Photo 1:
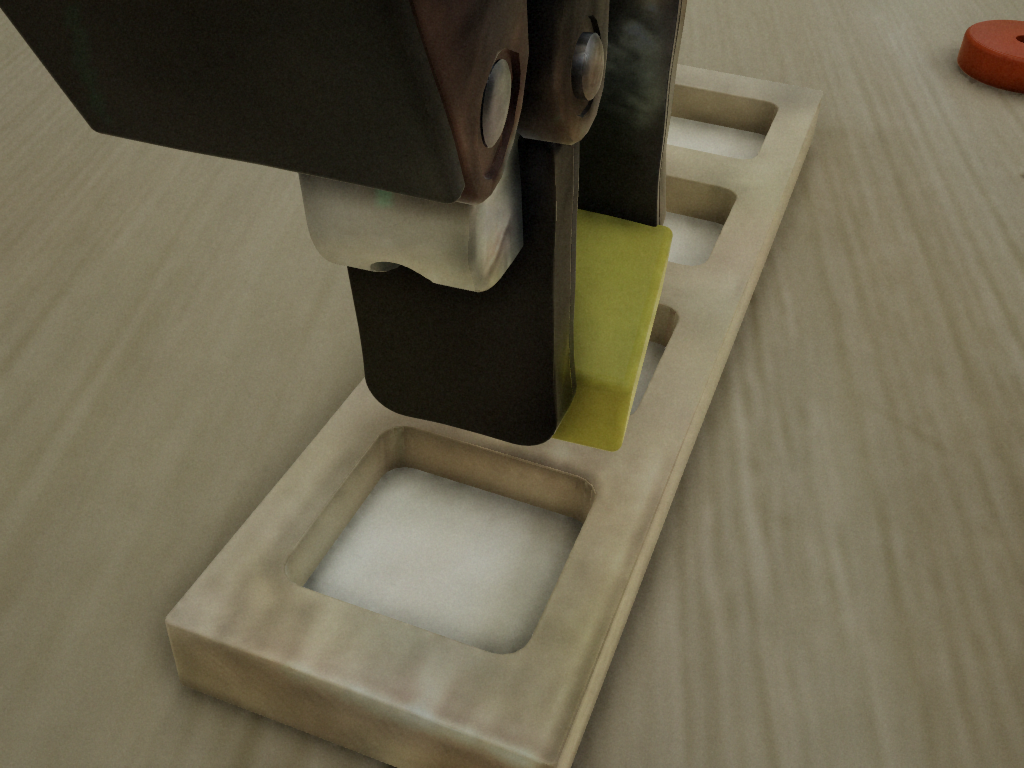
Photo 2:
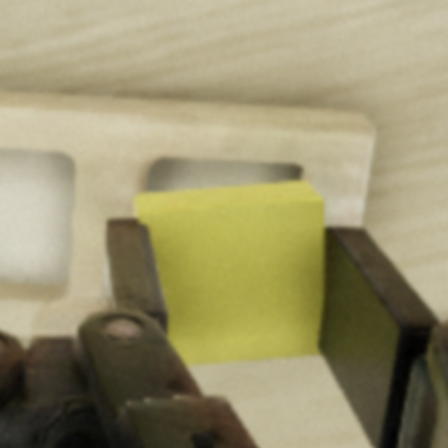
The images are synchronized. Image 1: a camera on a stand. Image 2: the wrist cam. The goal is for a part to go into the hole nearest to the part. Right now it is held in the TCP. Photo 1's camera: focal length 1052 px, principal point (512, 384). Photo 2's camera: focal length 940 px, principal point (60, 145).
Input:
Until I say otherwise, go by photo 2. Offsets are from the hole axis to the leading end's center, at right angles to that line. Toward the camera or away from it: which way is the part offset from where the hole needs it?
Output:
Toward

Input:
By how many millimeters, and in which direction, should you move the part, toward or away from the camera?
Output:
10 mm away from the camera

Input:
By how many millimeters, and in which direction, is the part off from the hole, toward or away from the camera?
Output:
10 mm toward the camera

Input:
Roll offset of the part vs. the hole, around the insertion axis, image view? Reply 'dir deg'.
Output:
ccw 7

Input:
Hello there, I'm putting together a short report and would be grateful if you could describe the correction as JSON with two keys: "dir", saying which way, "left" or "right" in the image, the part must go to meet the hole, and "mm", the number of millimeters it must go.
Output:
{"dir": "right", "mm": 1}

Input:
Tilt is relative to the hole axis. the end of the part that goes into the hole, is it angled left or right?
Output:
left

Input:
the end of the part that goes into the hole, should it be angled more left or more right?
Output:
right
